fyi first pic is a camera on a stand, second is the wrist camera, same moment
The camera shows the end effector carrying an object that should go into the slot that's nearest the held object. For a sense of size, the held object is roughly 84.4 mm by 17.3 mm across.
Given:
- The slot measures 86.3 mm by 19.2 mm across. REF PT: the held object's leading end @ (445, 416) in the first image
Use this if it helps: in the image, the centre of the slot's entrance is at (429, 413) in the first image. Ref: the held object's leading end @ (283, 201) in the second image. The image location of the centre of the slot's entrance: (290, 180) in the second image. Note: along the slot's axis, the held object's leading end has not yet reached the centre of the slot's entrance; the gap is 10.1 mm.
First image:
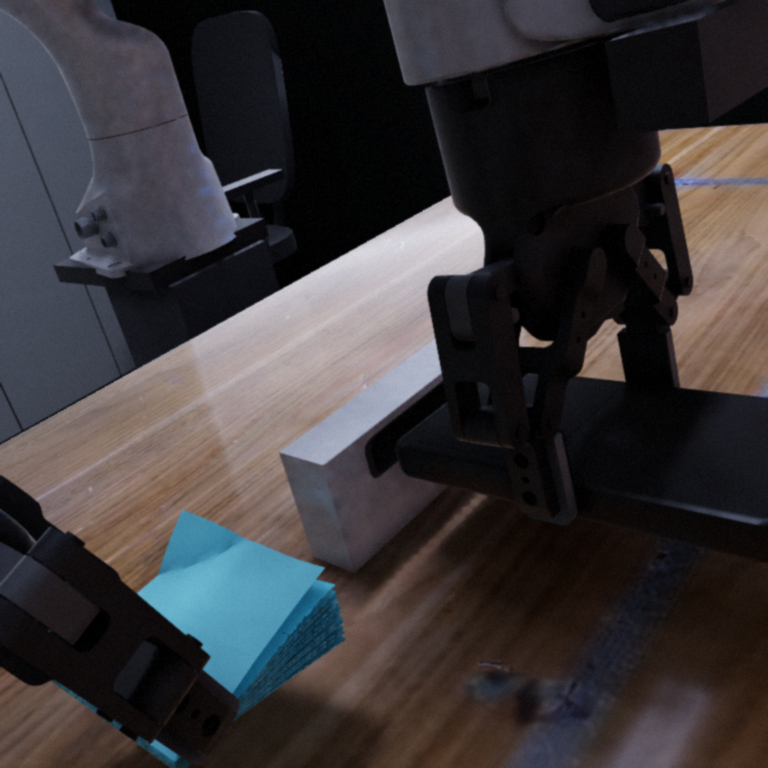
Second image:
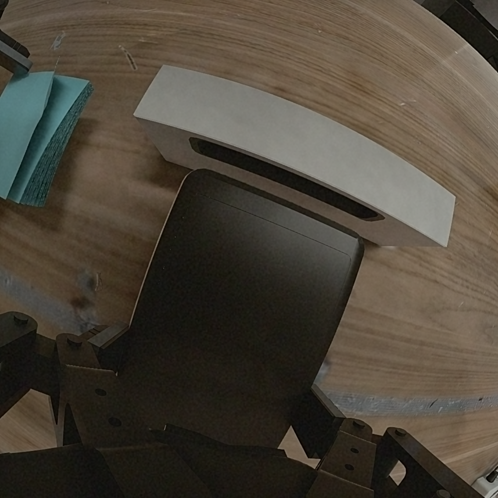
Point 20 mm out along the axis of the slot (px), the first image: (461, 420)
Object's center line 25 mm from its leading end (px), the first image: (487, 424)
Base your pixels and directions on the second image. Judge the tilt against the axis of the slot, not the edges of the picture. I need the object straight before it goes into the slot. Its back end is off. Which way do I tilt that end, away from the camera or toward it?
Away from the camera.
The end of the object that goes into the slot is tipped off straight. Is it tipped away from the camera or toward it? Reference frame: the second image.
away
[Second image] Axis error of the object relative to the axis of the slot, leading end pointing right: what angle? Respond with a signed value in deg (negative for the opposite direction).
0
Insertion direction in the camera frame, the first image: [-0.74, -0.14, 0.65]
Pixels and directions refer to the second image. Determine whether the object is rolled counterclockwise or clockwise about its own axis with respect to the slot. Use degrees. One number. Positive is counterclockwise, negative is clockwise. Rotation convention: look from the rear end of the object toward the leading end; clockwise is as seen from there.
-1
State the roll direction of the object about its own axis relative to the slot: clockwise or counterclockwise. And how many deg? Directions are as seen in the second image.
1° clockwise
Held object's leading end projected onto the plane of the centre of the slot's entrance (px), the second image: (290, 180)
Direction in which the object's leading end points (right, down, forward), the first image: [-0.72, -0.10, 0.68]
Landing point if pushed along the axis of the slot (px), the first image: (429, 413)
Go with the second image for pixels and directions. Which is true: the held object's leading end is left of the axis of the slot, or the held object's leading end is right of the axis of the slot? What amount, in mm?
0.2 mm right
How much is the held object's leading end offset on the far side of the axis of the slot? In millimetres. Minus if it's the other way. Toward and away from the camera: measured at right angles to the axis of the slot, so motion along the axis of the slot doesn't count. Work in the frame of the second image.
0.3
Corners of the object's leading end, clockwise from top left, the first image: (391, 442), (487, 368), (492, 394), (399, 470)
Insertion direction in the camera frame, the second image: [0.35, -0.94, 0.01]
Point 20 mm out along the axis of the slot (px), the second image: (275, 222)
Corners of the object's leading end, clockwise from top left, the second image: (200, 162), (364, 233), (348, 235), (202, 174)
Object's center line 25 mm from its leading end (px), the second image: (263, 255)
